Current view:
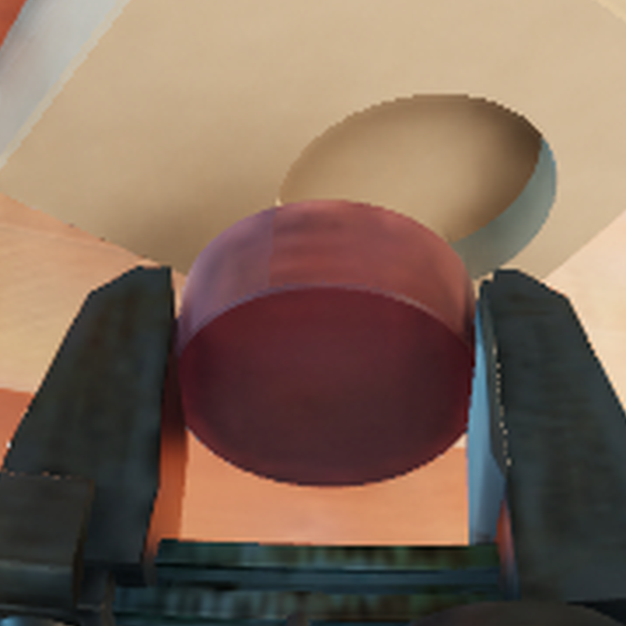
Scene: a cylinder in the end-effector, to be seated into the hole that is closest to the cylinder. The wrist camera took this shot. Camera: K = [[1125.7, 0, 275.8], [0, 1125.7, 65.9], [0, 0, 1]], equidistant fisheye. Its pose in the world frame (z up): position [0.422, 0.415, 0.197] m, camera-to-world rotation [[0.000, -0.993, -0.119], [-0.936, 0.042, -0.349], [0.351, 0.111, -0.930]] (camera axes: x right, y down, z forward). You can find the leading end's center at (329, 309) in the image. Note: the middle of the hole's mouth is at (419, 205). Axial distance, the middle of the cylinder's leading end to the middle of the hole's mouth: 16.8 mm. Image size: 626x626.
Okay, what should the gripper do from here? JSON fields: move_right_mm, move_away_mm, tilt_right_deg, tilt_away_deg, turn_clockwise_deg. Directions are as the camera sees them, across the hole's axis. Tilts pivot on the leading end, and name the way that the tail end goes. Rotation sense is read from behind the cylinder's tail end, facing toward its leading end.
{"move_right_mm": 15.4, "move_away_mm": 0.1, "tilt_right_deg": 6, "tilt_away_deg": 7, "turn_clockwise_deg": 0}
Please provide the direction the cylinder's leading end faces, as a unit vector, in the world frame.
[0.43, -0.37, -0.83]
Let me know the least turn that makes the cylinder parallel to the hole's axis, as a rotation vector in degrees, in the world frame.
[6, -4, 5]
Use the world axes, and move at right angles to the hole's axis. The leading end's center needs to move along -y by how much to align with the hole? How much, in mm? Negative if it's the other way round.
14.0
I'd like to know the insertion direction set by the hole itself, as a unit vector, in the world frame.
[0.51, -0.23, -0.83]
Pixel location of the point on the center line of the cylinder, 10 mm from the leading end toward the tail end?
(327, 362)
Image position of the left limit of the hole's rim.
(278, 231)
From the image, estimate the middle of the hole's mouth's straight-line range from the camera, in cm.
16.9 cm
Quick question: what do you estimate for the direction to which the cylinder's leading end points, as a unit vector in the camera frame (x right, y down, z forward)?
[0.05, -0.53, 0.84]
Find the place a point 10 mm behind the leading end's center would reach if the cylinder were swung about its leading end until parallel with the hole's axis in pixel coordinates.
(336, 366)
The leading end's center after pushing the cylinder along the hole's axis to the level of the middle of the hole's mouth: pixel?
(317, 223)
